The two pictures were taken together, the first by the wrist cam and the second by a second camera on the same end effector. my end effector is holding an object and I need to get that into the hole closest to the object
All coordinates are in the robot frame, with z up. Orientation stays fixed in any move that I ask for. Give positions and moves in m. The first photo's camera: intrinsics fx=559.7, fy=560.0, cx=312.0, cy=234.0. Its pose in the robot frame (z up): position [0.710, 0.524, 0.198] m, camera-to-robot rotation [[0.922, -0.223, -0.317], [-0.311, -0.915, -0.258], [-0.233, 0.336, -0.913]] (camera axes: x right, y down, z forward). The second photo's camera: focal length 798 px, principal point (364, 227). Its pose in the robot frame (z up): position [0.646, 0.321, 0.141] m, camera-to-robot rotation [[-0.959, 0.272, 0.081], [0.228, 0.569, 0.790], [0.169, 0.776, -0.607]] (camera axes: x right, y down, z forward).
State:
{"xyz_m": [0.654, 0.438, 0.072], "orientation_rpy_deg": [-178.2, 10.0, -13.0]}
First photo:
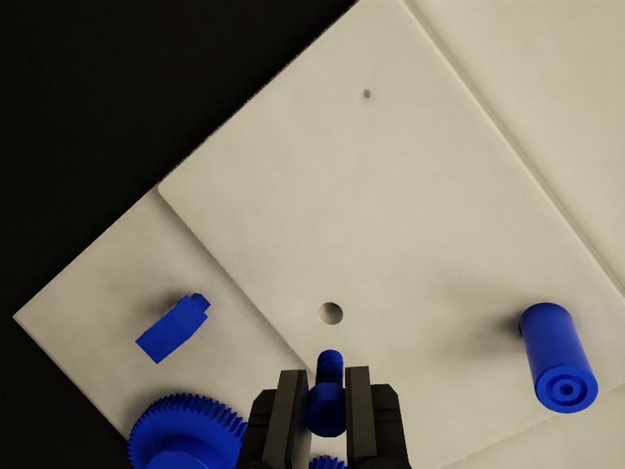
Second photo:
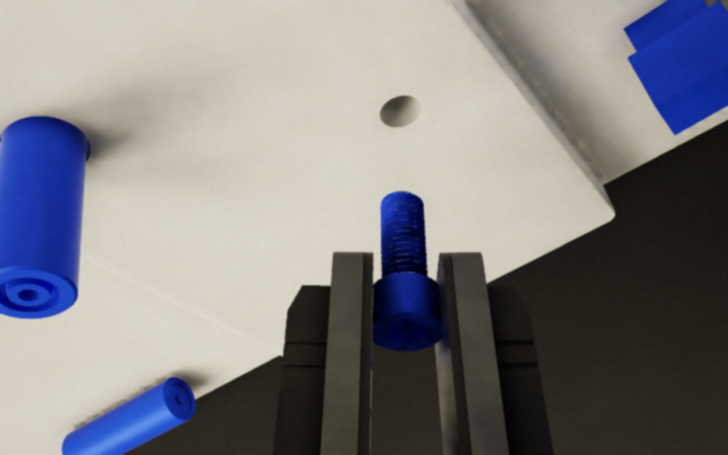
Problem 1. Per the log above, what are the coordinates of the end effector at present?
[0.654, 0.438, 0.072]

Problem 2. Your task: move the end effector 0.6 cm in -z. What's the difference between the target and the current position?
[0.000, 0.000, -0.006]
